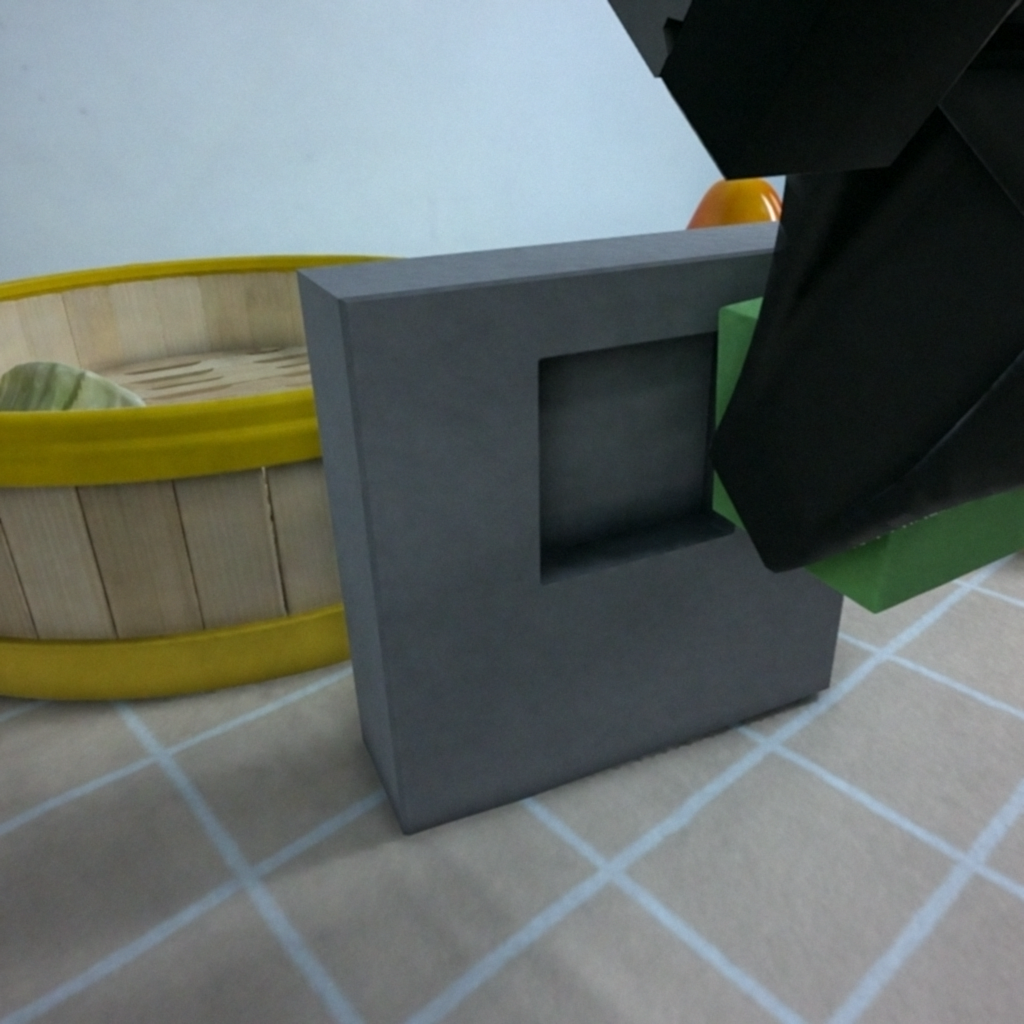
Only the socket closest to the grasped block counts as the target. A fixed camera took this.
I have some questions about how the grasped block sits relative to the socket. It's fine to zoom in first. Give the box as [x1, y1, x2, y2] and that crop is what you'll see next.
[320, 70, 950, 700]
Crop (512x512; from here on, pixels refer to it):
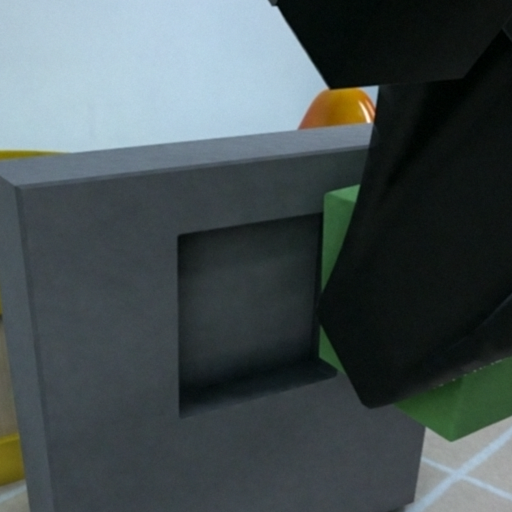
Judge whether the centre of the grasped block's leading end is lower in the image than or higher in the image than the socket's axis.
Higher
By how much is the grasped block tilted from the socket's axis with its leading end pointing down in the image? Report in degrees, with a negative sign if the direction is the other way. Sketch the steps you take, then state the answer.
Leading end at (391, 258)
10 mm back along its center line: (429, 273)
If it were straight, that would be at (429, 272)
The difference has a component of 1.4 px down in the image
At about 5.63 px/mm, that's 1.4 / 5.63 = 0.2 mm
Its tail end leans asin(0.2 / 10) = 1° that way, so its leading end points up in the image
Final answer: -1
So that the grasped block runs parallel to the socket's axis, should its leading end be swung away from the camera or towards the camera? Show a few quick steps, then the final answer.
If it were straight, the grasped block would be seen about 46° from end-on
It's seen about 48° from end-on
Its tail end leans 48 - 46 = 2° away from the camera, so its leading end points towards the camera
Final answer: Away
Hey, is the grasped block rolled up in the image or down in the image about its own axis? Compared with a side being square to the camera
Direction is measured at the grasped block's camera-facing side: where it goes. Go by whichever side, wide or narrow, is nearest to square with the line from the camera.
Down
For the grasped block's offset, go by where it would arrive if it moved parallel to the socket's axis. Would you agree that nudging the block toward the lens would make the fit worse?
No
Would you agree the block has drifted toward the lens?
No
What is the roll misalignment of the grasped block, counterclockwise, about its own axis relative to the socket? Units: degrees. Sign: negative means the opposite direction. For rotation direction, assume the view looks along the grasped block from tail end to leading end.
5
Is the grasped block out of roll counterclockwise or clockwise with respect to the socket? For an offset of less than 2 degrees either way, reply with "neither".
Counterclockwise
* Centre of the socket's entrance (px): (265, 314)
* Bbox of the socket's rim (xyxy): [174, 206, 352, 419]
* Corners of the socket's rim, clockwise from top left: (174, 234), (352, 206), (337, 377), (179, 419)
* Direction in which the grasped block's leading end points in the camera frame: [-0.43, -0.41, 0.80]
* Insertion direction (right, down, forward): [-0.41, -0.38, 0.83]
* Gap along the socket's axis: 9.3 mm
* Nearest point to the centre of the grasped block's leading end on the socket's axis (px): (291, 330)
